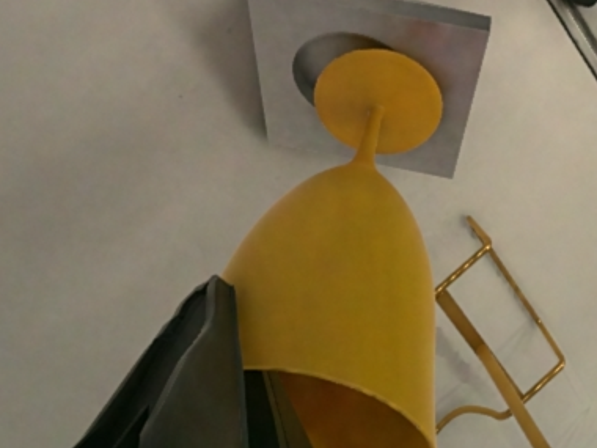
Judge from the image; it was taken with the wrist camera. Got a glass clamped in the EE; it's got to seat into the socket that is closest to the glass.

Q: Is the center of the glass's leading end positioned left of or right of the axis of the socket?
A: Right
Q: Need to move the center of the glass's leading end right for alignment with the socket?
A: No
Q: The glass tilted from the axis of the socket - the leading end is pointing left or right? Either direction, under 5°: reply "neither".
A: neither
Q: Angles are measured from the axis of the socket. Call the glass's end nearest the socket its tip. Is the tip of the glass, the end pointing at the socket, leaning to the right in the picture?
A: No
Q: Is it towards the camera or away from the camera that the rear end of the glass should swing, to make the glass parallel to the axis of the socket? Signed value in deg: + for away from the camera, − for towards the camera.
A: 11
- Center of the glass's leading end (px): x=378, y=103
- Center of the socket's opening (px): x=354, y=83
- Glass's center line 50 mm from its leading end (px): x=363, y=163
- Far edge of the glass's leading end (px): x=361, y=149
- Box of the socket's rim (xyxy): [292, 32, 418, 126]
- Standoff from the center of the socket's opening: 9.9 mm
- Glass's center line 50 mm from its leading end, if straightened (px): x=356, y=175
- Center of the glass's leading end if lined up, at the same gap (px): x=350, y=94
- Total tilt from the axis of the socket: 11°
